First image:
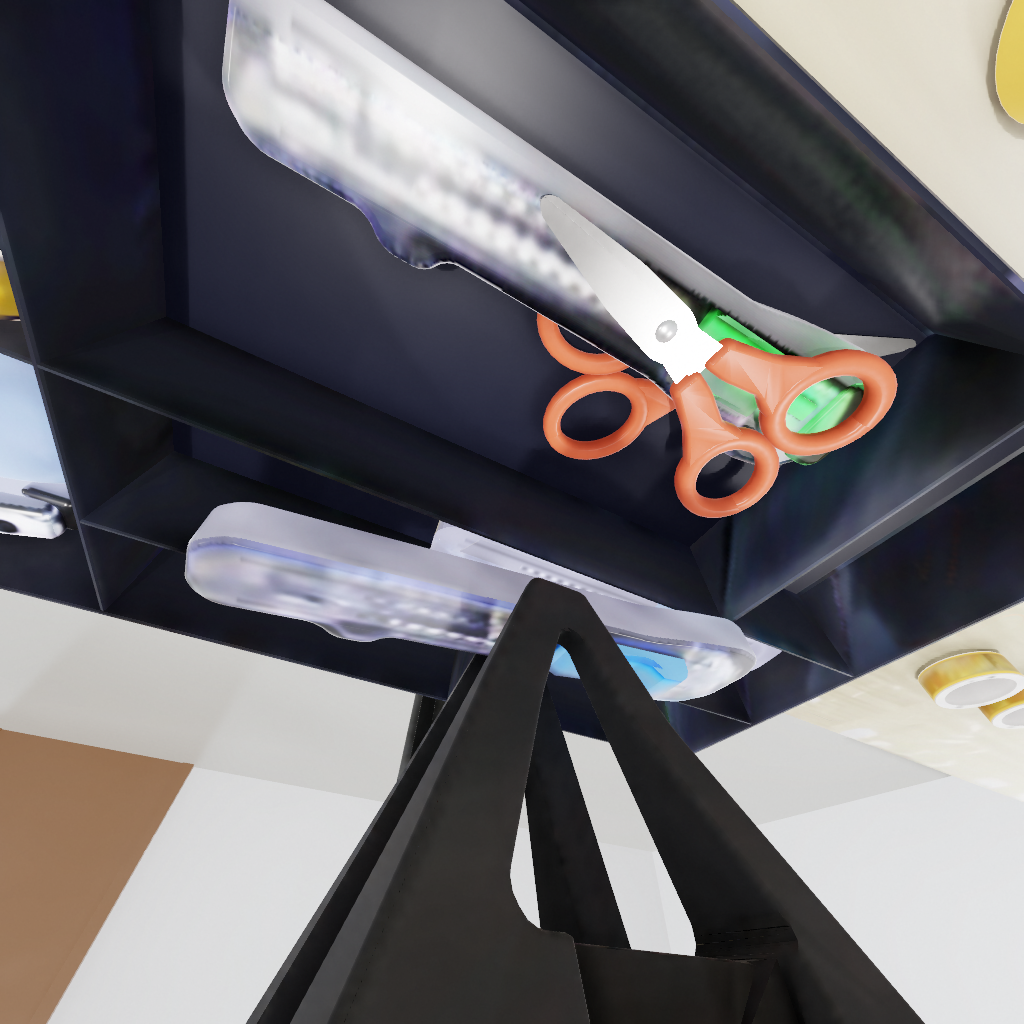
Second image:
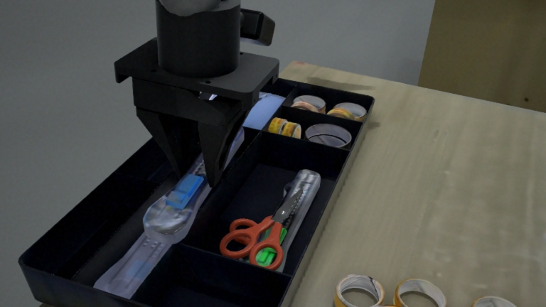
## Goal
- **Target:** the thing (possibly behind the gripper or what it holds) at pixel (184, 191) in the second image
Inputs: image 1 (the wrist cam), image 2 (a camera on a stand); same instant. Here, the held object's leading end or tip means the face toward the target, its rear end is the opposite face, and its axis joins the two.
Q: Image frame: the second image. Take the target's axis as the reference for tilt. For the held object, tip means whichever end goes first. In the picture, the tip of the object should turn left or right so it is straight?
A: left
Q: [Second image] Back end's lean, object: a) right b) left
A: b
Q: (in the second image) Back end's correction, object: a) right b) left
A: a
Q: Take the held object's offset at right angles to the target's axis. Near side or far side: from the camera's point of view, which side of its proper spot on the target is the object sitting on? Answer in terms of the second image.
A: Far side
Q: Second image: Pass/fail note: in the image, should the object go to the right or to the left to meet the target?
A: To the left
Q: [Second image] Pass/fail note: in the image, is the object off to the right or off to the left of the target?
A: Off to the right
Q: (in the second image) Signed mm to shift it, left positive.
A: 11.2 mm
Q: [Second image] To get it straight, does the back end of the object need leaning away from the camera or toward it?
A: Away from the camera
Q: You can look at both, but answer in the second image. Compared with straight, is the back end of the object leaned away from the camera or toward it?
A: Toward the camera
